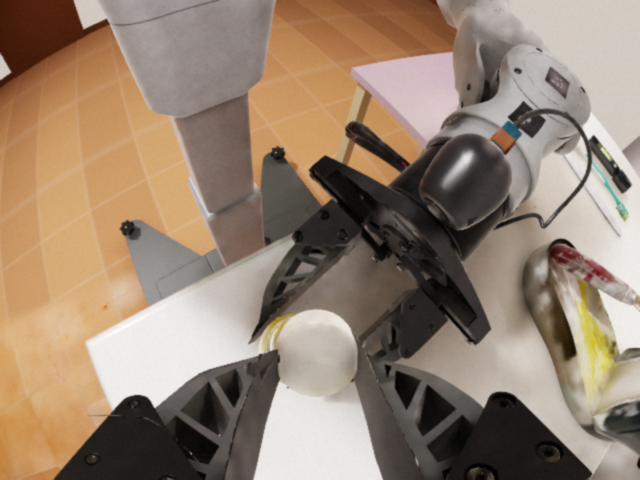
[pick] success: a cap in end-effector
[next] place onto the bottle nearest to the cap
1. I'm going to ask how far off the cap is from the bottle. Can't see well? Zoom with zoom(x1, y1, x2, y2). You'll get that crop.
zoom(240, 290, 370, 420)
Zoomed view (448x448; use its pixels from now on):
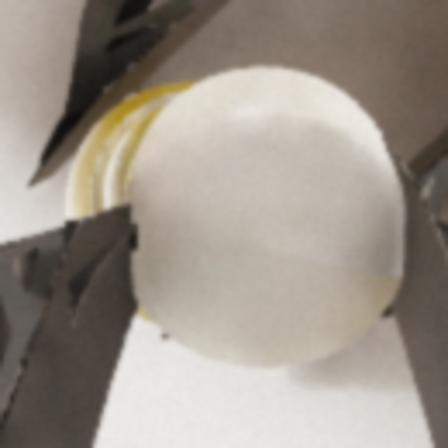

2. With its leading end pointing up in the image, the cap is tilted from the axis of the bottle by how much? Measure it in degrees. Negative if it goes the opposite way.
24

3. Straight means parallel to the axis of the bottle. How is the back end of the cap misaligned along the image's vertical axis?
Tilted down

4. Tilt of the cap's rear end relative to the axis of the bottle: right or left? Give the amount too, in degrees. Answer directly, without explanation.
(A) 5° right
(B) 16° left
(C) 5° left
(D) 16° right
C

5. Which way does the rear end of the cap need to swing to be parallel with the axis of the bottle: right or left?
Right

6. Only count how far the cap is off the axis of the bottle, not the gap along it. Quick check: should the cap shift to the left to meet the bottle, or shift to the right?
It should shift to the left.

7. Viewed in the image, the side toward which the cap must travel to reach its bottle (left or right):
Left

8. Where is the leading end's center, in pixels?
[262, 192]

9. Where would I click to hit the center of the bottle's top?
[214, 197]

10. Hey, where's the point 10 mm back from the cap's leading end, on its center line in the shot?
[264, 224]

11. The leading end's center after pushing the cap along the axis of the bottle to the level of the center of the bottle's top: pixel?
[251, 197]
